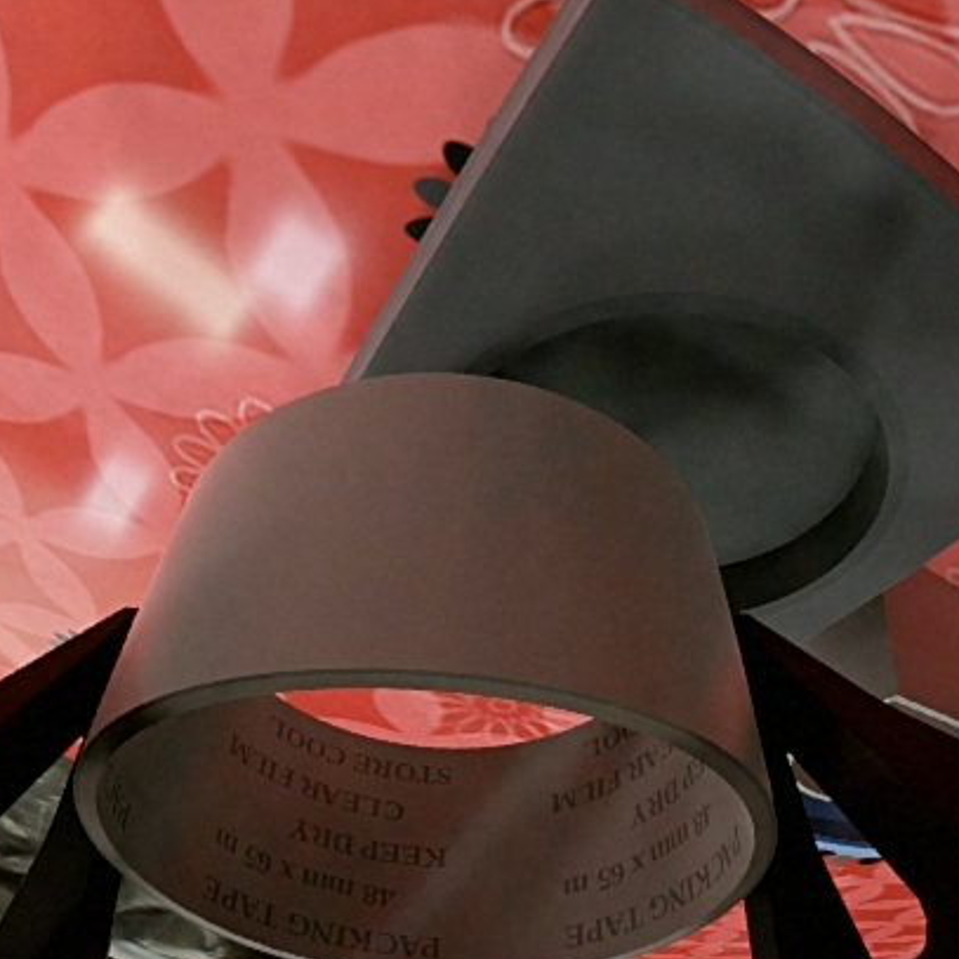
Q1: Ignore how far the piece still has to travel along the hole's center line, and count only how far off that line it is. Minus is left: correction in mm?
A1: 35.9 mm
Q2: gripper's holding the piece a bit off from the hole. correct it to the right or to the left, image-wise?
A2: to the right
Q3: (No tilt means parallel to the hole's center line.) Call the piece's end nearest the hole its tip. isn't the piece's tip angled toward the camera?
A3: no
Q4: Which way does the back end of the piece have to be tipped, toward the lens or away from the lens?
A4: Away from the lens
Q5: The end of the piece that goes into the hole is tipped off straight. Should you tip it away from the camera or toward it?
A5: toward
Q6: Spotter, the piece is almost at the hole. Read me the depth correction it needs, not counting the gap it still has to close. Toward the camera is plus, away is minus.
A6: -13.1 mm
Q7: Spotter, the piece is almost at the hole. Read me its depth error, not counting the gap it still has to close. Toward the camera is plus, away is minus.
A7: +13.1 mm
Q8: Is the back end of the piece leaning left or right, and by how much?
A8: Right, 7°
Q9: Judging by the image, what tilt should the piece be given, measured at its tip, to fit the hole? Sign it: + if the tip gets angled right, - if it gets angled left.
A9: 7°
